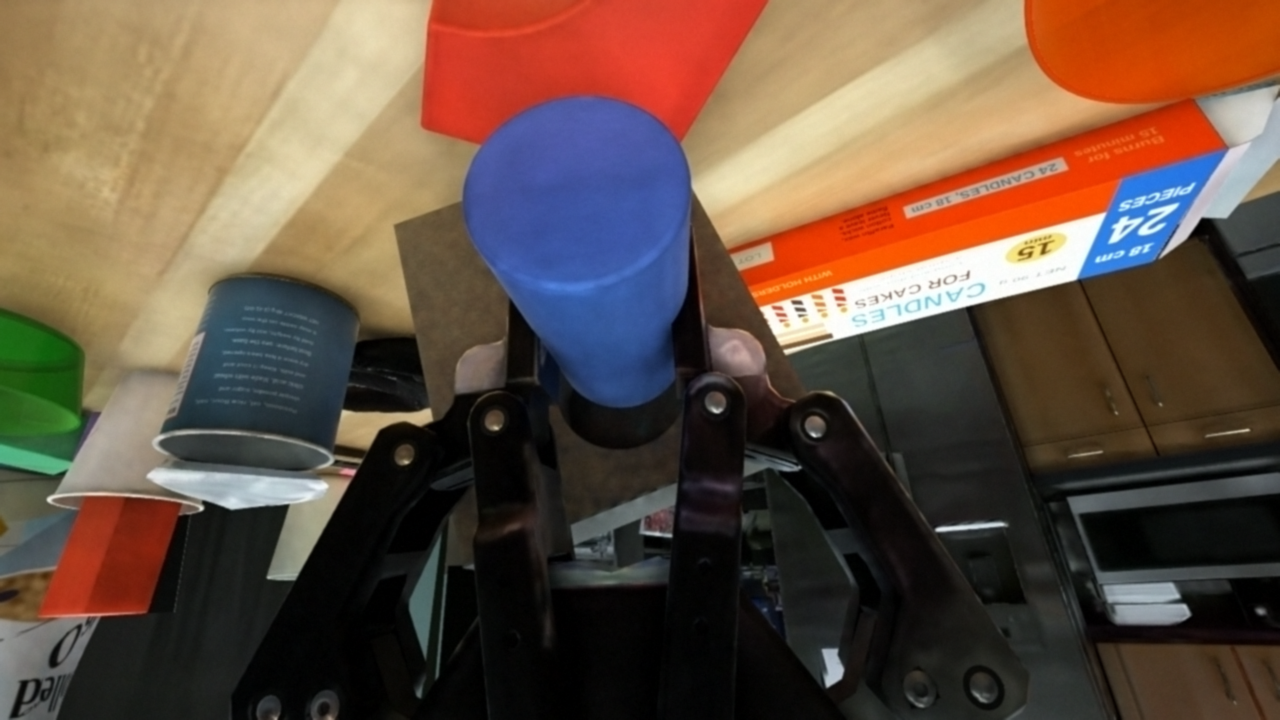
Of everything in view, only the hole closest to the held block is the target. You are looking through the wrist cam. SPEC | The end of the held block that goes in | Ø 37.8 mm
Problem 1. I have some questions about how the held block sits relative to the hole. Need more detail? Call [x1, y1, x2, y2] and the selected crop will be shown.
[470, 0, 970, 500]
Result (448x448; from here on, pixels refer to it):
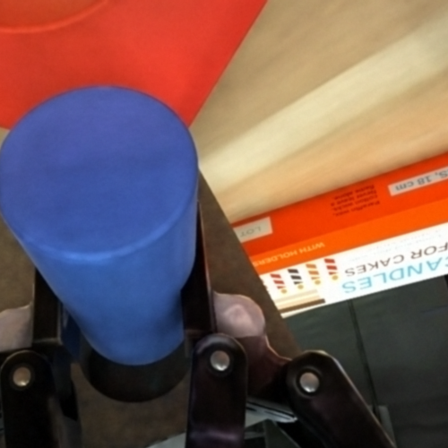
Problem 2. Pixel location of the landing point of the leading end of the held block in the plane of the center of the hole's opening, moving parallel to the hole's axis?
[139, 320]
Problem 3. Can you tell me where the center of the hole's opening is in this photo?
[135, 344]
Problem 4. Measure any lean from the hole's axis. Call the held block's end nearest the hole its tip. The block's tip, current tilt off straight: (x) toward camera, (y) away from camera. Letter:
y
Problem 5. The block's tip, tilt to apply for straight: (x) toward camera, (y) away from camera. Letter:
x
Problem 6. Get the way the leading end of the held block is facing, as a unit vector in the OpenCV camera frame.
[0.07, 0.32, 0.95]
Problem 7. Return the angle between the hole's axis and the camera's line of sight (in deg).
23.5
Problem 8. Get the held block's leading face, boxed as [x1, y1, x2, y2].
[80, 259, 192, 366]
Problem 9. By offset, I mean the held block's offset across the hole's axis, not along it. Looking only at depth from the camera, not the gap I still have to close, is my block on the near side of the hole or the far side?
It's on the far side.
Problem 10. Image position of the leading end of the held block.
[136, 310]
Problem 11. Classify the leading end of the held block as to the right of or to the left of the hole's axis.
Right
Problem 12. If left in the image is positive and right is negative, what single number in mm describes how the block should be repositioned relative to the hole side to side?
+3.7 mm
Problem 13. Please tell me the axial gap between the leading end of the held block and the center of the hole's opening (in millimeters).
7.6
